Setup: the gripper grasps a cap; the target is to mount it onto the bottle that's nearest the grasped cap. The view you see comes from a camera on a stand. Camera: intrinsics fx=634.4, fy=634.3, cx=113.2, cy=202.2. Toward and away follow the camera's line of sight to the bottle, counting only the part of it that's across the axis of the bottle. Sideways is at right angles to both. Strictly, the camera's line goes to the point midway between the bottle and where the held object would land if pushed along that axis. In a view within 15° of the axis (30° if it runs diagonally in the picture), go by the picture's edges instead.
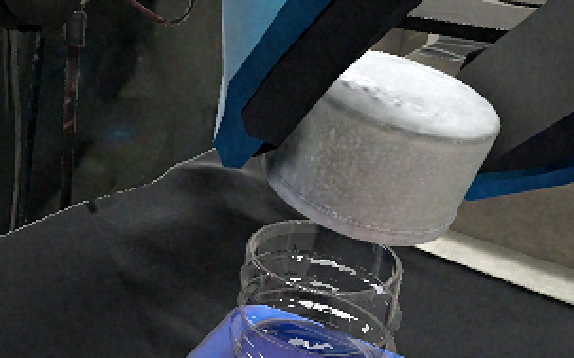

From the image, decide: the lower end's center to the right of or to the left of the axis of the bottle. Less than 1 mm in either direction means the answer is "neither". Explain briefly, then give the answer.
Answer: Lower end at [353, 185], bottle at [322, 252]
Gap along the axis ≈ 16.8 mm
Pushed straight on, it lands at [340, 251]
Its miss has a component of 17.1 px to the right
Scale that way ≈ 4.63 px/mm
Offset = 17.1 / 4.63 = 3.7 mm
Answer: Right
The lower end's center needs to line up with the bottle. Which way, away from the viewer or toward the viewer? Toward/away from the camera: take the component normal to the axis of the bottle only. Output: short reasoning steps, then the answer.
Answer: Lower end at [353, 185], bottle at [322, 252]
Gap along the axis ≈ 16.8 mm
Pushed straight on, it lands at [340, 251]
Its miss has a component of 4.3 px away from the viewer
Scale that way ≈ 2.14 px/mm
Offset = 4.3 / 2.14 = 2.0 mm
Answer: Toward
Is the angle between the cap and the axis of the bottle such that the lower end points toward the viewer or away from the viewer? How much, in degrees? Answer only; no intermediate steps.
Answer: Away, 5°
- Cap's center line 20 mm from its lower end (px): [391, 103]
